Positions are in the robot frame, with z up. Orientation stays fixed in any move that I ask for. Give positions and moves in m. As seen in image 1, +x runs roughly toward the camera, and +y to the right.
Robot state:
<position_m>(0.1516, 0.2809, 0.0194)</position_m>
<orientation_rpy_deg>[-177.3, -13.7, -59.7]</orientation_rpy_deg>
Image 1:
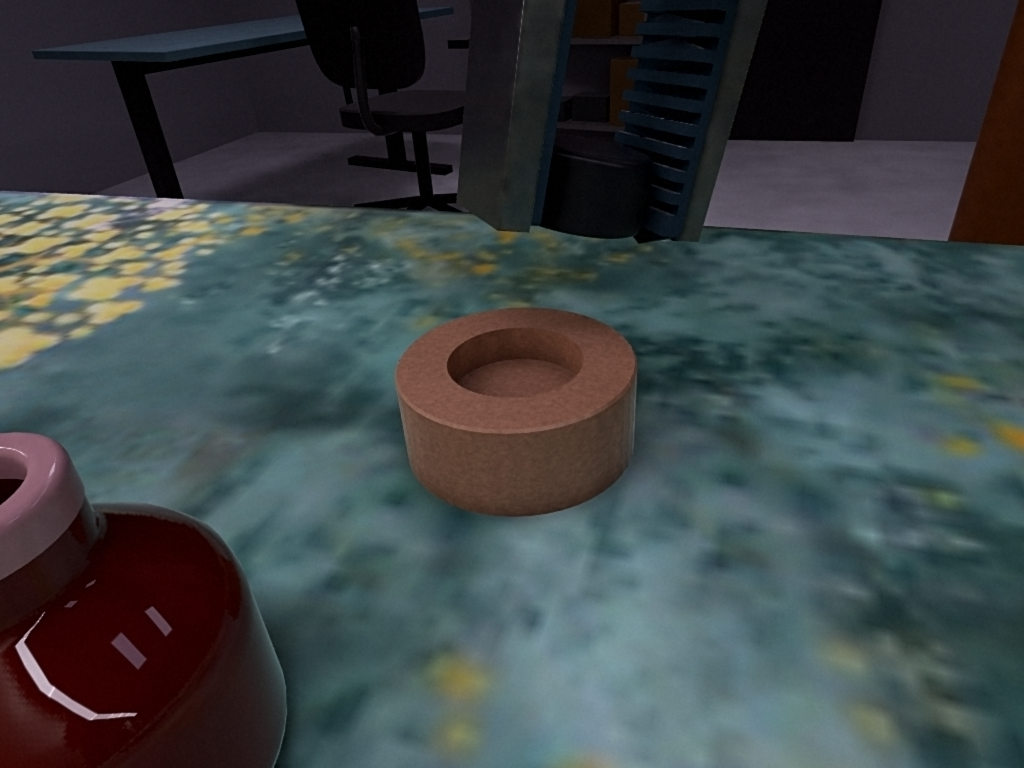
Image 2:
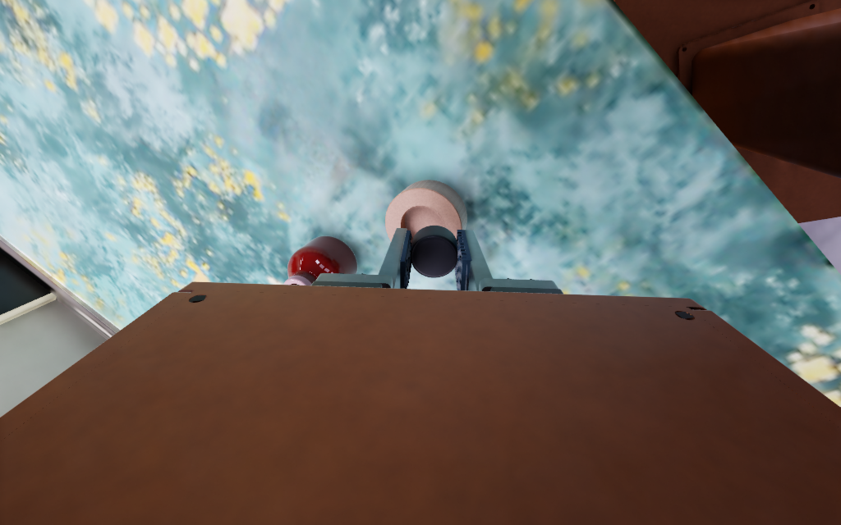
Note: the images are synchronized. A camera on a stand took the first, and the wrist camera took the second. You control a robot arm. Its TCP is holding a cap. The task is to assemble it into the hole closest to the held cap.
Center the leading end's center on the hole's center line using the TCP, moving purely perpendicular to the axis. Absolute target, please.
(0.1598, 0.2688, 0.0194)
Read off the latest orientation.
[-177.3, -13.7, -59.7]
